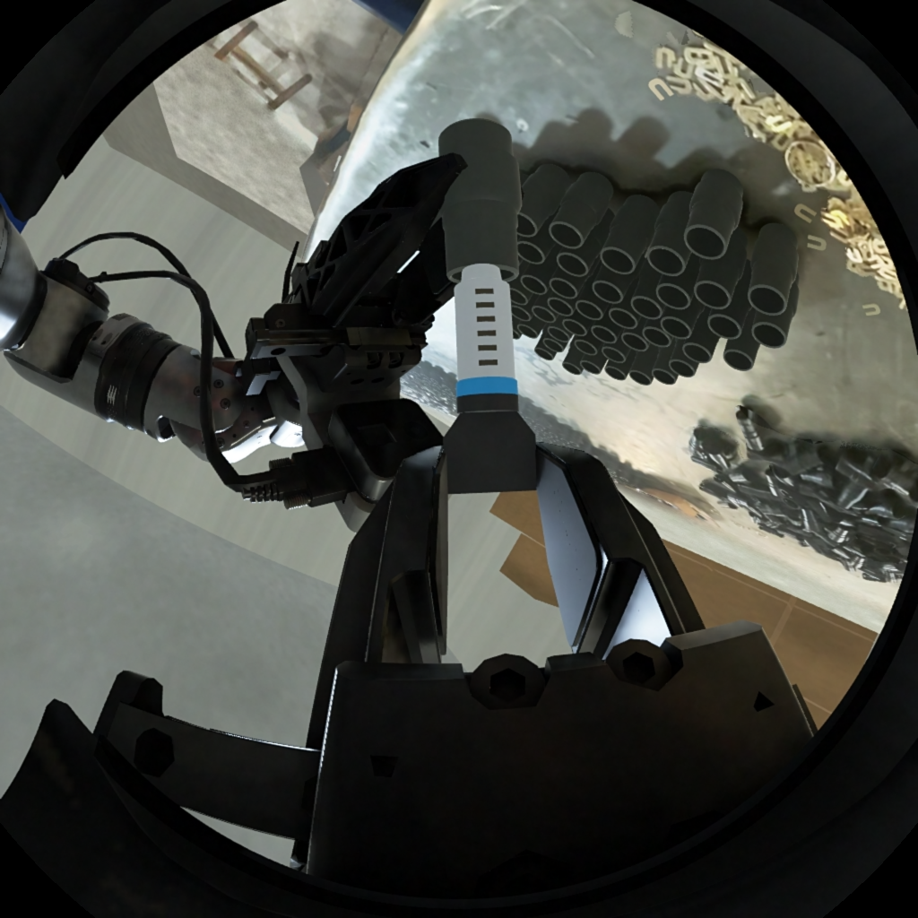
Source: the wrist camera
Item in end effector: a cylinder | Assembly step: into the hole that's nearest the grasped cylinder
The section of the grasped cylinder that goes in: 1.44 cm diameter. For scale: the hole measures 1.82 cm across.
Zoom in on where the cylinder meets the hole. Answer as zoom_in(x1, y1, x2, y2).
zoom_in(380, 210, 660, 490)
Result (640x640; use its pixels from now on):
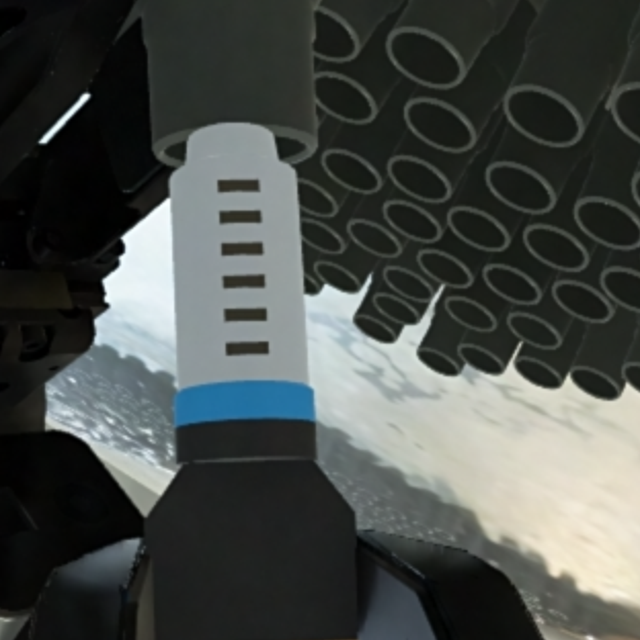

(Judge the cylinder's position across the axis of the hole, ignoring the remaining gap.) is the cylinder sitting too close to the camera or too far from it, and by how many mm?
too close to the camera, 11 mm

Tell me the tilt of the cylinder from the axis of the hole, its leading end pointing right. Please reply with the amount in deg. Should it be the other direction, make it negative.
0

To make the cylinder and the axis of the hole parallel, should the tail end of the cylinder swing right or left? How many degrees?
0°

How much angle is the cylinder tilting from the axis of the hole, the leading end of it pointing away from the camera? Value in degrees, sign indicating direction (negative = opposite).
7

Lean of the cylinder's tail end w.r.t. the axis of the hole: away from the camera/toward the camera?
toward
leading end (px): (230, 139)
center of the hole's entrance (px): (235, 152)
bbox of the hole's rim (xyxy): [163, 132, 307, 170]
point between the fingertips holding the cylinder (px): (249, 551)
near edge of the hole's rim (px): (234, 132)
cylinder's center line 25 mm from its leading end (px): (241, 345)
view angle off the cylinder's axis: 67°
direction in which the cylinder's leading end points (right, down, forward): [-0.04, -1.00, -0.05]
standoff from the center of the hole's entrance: 1 mm
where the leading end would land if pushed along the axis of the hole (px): (230, 129)
